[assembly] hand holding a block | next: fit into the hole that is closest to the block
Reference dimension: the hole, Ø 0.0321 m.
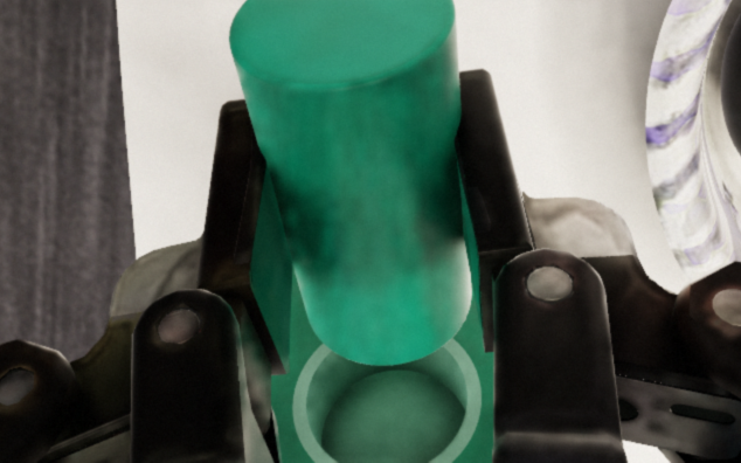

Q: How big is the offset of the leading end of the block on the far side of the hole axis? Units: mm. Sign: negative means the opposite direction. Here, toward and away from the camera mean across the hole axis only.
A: 2.9
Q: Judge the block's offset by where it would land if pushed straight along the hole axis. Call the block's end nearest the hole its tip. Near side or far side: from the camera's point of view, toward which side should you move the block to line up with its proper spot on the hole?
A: Near side
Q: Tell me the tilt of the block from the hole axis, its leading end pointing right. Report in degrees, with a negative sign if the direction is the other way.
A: -1
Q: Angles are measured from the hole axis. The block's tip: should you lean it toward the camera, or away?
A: away
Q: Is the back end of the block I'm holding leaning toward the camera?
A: No.
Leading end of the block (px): x=388, y=297
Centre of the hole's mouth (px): x=386, y=397
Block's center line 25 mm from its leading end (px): x=371, y=197
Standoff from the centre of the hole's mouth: 29.3 mm
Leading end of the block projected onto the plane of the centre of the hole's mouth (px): x=405, y=379
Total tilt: 4 degrees
